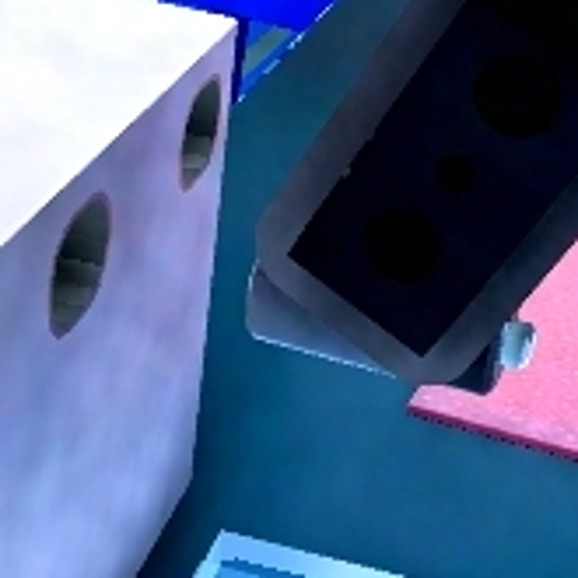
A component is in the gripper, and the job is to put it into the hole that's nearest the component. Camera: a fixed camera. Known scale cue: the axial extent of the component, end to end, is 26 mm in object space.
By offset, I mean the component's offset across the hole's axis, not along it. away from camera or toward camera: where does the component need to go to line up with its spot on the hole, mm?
toward camera, 1.7 mm
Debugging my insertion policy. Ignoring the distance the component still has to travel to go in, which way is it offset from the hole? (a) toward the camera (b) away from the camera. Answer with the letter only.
b
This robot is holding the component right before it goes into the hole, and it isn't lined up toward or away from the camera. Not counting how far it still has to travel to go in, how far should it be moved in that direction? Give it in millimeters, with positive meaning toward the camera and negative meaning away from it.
+1.7 mm
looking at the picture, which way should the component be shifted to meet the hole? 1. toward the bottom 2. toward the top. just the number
1
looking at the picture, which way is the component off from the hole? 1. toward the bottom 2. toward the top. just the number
2
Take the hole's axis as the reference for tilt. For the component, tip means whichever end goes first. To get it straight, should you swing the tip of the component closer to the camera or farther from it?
closer
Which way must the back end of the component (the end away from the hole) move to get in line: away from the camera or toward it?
Away from the camera
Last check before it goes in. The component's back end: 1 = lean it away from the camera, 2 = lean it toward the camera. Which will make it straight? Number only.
1
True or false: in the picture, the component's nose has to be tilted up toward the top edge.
False
